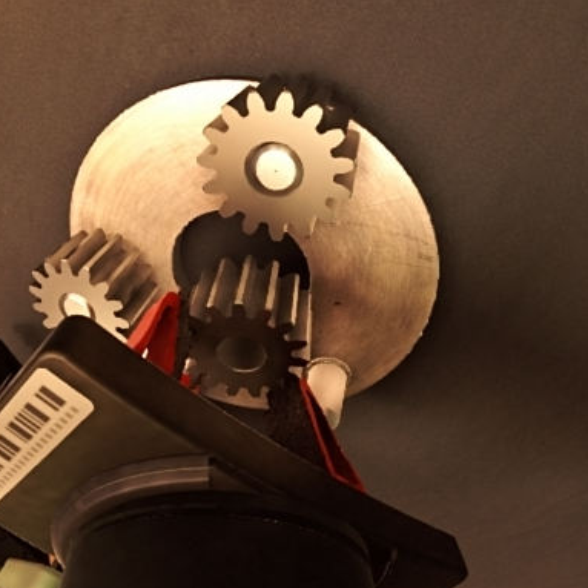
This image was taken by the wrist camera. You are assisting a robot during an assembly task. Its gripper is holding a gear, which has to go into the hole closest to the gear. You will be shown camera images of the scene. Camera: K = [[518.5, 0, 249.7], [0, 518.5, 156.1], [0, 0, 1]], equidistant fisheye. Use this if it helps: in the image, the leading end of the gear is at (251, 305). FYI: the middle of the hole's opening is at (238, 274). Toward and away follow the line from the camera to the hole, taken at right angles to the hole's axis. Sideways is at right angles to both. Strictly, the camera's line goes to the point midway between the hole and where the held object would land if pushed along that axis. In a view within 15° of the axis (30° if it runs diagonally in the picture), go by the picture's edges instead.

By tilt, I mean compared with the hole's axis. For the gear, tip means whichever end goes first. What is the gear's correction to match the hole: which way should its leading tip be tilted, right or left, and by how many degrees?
Right, 7 degrees
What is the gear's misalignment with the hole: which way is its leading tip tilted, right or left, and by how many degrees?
Left, 7 degrees
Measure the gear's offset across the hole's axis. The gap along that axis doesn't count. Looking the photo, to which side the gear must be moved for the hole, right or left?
Left
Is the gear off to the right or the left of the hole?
It's off to the right.
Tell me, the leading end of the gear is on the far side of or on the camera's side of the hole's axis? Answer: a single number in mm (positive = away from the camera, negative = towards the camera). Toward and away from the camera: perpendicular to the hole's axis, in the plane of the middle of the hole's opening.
+6.0
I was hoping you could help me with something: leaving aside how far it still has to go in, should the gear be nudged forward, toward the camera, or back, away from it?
forward
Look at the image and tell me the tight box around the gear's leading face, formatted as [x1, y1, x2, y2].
[192, 254, 311, 348]
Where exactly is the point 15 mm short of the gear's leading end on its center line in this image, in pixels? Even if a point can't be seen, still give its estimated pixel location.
(245, 333)
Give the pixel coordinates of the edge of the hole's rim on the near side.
(264, 217)
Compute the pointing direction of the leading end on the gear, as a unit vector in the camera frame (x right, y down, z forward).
[0.13, -0.38, 0.92]
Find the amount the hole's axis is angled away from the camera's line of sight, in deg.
36
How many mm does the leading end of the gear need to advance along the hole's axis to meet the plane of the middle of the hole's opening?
4.9 mm
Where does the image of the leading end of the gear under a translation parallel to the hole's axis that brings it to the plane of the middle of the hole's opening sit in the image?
(255, 297)
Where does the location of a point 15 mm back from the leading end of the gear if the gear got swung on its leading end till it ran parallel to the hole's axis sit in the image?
(240, 331)
